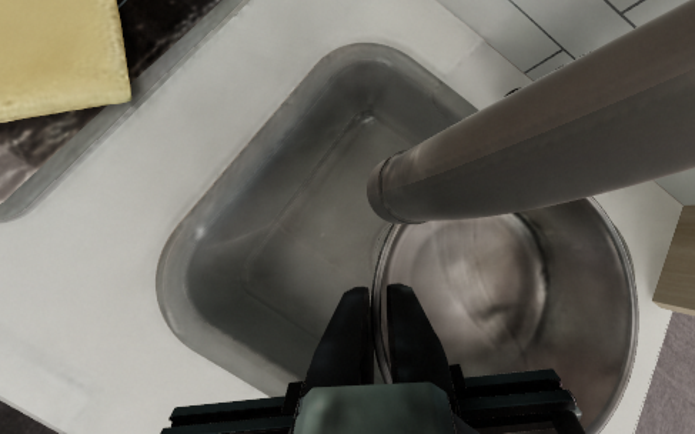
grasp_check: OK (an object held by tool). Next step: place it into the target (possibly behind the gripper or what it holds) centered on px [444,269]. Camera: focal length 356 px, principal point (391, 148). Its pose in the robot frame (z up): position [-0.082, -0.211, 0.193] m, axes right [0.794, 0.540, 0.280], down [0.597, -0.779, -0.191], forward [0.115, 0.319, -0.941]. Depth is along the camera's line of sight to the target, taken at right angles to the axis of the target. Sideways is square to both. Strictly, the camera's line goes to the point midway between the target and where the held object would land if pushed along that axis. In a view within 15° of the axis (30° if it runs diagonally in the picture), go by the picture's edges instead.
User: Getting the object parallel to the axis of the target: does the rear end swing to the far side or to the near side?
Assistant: far side

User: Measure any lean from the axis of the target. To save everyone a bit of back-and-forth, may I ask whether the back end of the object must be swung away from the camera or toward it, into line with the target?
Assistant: Away

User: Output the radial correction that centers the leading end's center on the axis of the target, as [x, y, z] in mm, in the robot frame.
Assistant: [-10.0, -0.1, 0.0]

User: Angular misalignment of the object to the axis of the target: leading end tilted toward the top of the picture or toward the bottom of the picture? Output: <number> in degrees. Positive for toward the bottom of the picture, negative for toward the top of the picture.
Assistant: -1

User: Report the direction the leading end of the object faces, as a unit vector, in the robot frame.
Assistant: [0.05, 0.04, -1.00]

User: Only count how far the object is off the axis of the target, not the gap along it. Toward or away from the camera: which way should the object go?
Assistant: Toward the camera

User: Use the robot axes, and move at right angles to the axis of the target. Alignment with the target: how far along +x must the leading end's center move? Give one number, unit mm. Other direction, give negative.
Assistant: -10
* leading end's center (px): (463, 281)
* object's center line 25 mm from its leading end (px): (486, 289)
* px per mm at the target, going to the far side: 1.7
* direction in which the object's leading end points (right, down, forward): [-0.22, 0.19, 0.96]
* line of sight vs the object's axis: 25°
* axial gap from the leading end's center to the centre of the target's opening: 6 mm
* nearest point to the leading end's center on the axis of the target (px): (449, 270)
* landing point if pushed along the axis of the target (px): (458, 279)
